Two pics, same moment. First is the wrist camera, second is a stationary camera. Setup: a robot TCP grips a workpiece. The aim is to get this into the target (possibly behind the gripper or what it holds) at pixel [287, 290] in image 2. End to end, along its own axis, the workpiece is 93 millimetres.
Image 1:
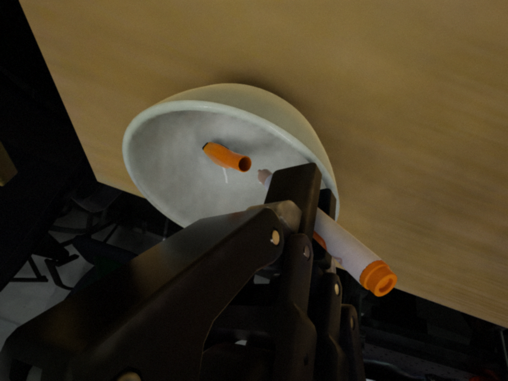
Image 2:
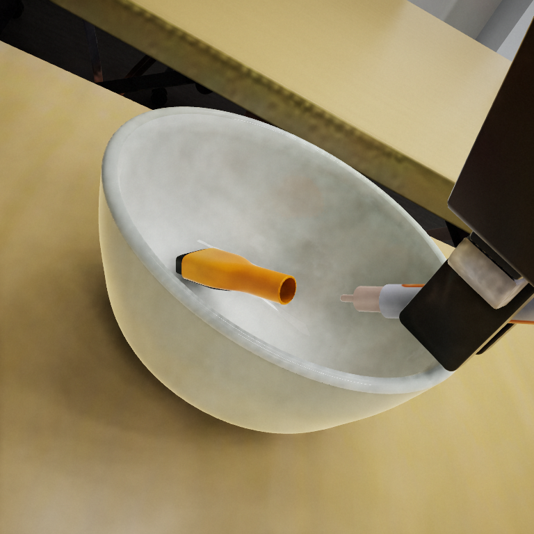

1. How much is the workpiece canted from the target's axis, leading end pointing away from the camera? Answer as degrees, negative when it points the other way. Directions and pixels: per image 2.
6

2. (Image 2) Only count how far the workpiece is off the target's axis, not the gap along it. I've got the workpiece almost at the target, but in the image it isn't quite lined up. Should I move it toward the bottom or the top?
bottom

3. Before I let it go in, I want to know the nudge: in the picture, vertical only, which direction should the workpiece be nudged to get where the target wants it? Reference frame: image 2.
Down

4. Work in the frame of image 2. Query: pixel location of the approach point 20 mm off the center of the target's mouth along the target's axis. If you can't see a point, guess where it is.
(336, 305)

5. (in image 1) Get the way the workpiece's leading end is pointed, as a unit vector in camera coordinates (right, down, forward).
[-0.39, -0.43, 0.81]

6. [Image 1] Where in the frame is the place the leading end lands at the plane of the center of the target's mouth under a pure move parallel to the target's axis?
(240, 164)

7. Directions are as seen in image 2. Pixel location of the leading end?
(340, 298)

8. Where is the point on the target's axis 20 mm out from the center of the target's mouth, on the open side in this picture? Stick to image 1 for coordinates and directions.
(262, 170)

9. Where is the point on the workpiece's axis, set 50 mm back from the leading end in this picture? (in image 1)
(306, 215)

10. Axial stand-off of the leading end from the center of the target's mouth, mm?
20.1 mm

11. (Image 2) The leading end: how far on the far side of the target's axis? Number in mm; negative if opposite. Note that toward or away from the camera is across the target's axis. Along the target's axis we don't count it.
1.2

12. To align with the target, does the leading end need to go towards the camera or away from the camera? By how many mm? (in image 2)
Towards, 1.2 mm

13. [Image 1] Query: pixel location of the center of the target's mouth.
(244, 164)

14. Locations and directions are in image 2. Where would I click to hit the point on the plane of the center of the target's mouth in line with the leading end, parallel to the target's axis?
(292, 283)

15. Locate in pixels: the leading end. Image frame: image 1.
(258, 170)

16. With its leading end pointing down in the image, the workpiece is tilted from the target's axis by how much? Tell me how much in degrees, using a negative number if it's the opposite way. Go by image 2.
12

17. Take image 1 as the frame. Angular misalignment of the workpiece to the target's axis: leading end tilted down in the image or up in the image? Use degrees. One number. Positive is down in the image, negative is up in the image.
-13

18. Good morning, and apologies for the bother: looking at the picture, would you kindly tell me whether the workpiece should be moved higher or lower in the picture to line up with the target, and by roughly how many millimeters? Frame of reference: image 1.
Higher, by 0.9 mm
